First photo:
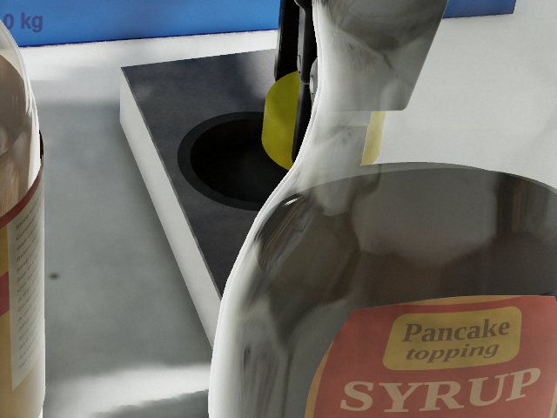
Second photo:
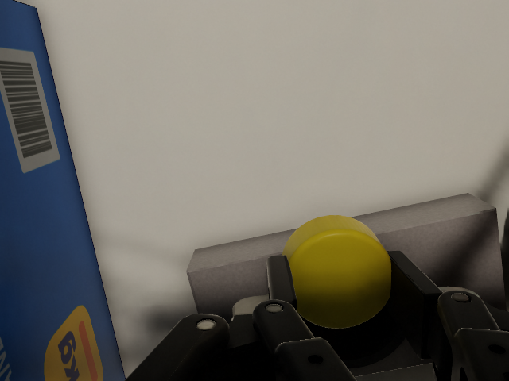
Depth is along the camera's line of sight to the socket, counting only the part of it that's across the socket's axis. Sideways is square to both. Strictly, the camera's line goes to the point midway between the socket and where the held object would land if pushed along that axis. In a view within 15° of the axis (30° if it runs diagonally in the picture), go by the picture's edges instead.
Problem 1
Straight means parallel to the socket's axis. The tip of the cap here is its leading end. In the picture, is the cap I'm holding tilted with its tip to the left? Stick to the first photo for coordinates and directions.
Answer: No
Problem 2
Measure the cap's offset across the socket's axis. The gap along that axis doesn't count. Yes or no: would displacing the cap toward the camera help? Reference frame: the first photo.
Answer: Yes
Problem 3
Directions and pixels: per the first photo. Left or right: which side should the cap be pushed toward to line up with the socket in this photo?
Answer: left
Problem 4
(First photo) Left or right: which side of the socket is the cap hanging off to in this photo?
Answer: right
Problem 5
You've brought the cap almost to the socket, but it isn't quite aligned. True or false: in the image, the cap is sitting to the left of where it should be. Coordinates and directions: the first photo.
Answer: False
